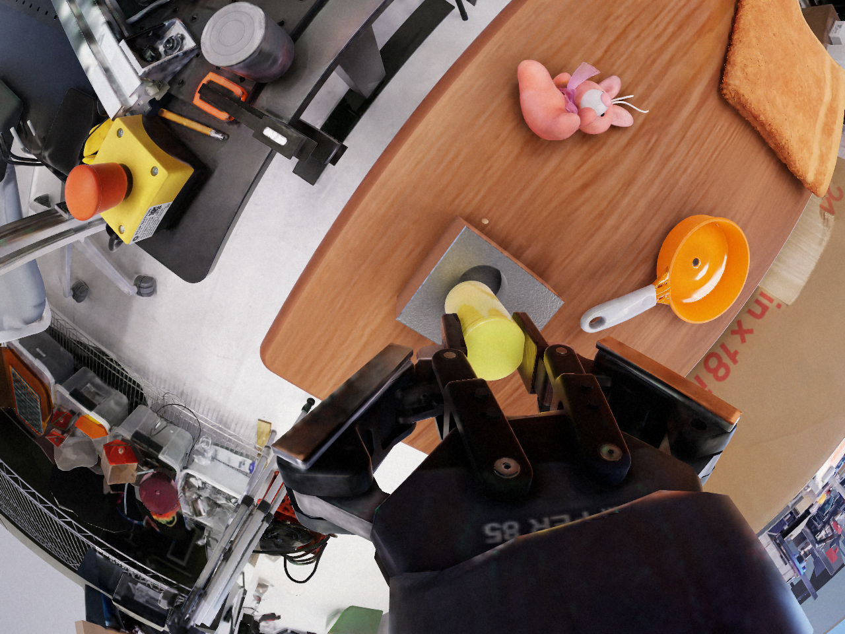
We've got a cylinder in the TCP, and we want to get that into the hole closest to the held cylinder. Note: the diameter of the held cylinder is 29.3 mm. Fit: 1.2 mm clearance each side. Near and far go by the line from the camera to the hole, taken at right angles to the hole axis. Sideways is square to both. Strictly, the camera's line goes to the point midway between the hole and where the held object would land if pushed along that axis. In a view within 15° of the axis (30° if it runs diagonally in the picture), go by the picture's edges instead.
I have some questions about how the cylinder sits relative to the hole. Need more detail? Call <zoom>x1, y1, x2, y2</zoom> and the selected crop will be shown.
<zoom>360, 220, 520, 380</zoom>
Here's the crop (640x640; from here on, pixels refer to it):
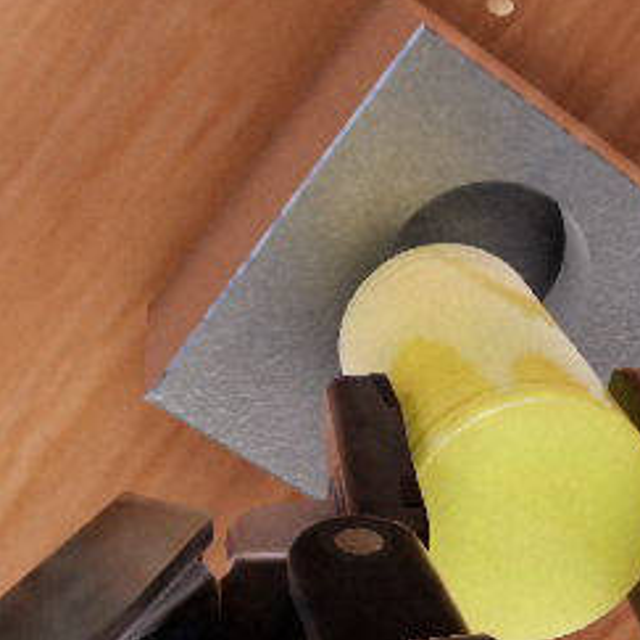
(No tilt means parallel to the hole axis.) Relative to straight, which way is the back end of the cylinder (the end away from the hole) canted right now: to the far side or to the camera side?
Camera side
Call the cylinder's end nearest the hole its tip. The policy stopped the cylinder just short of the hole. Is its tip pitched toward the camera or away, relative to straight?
Its tip is pitched away from the camera.
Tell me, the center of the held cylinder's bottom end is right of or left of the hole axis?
left
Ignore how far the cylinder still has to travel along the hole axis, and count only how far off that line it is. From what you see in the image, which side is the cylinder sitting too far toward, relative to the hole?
The left
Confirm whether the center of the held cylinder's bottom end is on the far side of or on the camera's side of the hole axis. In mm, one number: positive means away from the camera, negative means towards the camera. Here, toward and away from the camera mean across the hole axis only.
1.5
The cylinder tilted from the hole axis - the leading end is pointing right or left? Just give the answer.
left
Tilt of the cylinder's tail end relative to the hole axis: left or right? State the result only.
right
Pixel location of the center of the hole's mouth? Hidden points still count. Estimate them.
[487, 284]
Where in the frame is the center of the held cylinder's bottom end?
[440, 341]
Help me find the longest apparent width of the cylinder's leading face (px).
205
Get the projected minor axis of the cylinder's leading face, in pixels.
191
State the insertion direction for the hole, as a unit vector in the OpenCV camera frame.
[-0.05, -0.43, 0.90]
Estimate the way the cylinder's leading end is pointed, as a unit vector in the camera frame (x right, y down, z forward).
[-0.04, -0.35, 0.94]
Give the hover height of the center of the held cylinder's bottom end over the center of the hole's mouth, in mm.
7.6
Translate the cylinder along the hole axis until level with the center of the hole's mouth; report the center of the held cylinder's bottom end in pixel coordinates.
[432, 321]
